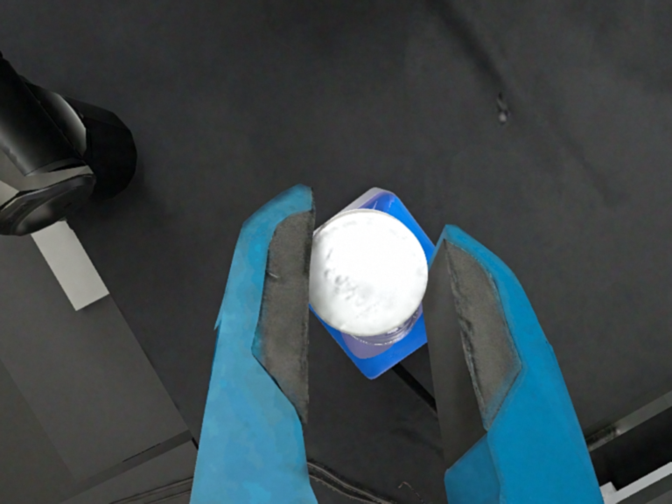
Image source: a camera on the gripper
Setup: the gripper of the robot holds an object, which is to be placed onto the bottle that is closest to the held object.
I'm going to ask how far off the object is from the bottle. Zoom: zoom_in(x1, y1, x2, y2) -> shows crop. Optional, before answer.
zoom_in(180, 60, 510, 390)
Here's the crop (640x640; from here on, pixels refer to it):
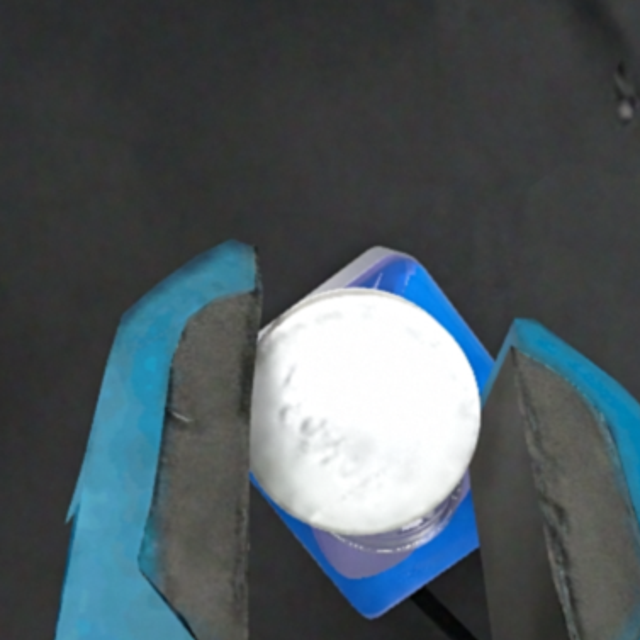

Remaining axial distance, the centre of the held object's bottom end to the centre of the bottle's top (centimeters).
Hard to tell when looking along the axis: roughly 1.60 to 3.70 cm. A side view would help.
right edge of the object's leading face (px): (466, 399)
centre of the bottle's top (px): (381, 478)
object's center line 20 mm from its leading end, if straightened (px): (356, 419)
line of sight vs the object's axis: 7°

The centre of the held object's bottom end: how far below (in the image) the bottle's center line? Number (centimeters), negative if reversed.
-1.99

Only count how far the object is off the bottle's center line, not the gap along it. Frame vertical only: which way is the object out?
Toward the top
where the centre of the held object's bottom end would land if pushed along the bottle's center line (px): (352, 382)
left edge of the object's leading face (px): (242, 398)
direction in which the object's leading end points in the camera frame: [0.03, -0.10, 0.99]
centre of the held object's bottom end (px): (354, 399)
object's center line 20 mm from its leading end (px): (357, 414)
